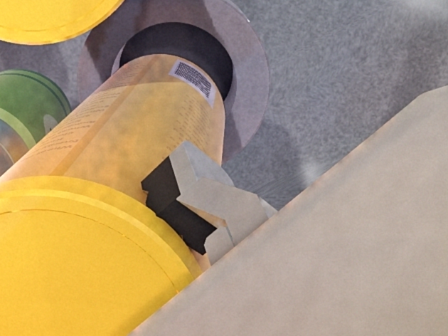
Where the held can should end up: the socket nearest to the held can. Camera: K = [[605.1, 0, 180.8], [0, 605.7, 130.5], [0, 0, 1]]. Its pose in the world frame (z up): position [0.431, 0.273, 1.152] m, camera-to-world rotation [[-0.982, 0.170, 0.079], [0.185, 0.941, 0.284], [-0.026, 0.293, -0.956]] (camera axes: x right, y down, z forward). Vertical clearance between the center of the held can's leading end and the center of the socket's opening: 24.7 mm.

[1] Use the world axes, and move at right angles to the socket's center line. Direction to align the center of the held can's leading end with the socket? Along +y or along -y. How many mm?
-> -y, 9.9 mm
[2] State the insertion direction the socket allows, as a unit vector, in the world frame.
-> [0.00, 0.00, -1.00]
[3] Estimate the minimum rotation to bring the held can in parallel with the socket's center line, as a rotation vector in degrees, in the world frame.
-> [-2, -3, 0]
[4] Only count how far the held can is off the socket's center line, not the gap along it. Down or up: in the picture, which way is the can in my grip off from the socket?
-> down
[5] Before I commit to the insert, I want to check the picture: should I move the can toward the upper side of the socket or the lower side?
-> Move it toward the upper side in the picture.
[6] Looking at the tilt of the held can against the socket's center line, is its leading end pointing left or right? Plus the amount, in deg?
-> Right, 3.8°
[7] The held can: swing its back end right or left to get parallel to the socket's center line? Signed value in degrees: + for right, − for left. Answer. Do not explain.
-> 3.8
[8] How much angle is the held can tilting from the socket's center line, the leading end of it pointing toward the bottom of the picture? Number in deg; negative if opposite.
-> 1.2
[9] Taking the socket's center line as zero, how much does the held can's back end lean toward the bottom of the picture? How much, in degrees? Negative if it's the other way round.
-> -1.2
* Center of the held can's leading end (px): [161, 116]
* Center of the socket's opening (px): [173, 85]
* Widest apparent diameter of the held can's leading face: 127 px
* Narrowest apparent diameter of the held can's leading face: 121 px
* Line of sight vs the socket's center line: 13.0°
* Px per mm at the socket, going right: 1.8
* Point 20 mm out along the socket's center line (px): [172, 94]
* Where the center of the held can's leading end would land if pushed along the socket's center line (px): [164, 104]
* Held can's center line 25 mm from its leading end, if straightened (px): [159, 129]
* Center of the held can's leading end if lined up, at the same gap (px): [171, 96]
